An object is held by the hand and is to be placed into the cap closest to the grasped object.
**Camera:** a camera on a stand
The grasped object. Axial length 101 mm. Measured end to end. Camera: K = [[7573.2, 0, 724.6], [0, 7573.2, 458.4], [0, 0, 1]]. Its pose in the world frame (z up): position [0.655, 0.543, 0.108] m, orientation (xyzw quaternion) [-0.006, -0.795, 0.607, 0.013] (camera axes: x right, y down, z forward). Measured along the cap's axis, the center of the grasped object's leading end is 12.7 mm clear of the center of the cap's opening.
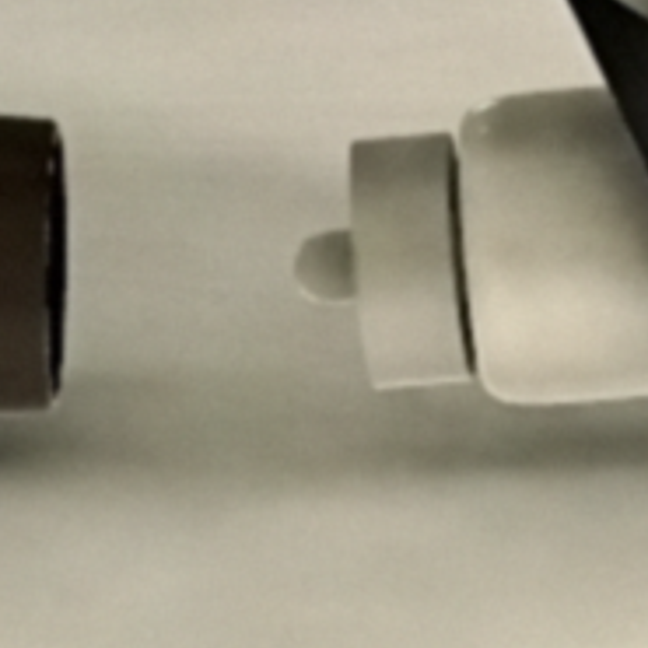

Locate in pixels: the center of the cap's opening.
(56, 266)
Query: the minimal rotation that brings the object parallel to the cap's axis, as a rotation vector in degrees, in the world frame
[0, -6, 2]
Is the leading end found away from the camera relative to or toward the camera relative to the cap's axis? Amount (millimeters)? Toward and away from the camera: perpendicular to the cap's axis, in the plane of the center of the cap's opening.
Can't tell exactly from this view: somewhere between 8 mm toward and 4 mm away. A closer look or another angle would help.
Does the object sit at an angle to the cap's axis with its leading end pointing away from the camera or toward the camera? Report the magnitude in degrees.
3° away
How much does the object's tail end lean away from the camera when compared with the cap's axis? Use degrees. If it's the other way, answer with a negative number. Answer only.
-3
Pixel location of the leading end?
(292, 270)
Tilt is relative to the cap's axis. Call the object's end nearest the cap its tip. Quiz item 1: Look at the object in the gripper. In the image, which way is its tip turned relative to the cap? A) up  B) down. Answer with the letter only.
B
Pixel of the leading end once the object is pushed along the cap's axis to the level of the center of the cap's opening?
(56, 267)
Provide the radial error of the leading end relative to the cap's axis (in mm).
0
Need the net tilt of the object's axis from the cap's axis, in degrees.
7
